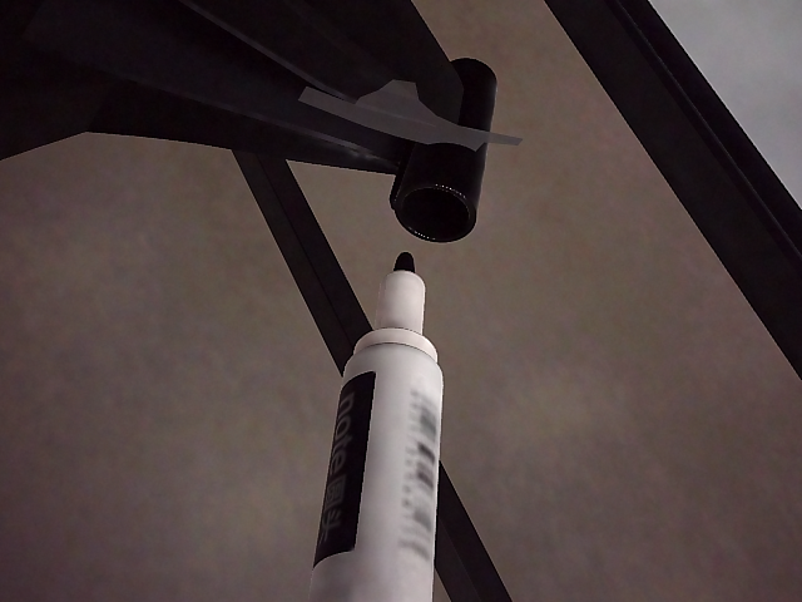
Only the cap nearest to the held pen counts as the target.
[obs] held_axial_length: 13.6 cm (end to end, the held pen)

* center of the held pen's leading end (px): (406, 254)
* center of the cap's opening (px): (434, 214)
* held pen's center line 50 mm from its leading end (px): (379, 510)
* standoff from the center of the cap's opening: 7 mm
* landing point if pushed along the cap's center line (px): (414, 223)
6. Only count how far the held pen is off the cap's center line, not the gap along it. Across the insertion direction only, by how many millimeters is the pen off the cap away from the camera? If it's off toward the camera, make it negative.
+3 mm
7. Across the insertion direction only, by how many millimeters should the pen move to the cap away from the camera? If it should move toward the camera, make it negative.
-3 mm
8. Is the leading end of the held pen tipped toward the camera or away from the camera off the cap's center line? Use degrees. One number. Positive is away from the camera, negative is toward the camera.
6.5
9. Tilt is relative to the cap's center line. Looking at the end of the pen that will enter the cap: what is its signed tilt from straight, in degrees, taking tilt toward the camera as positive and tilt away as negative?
-6.5°
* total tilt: 9.0°
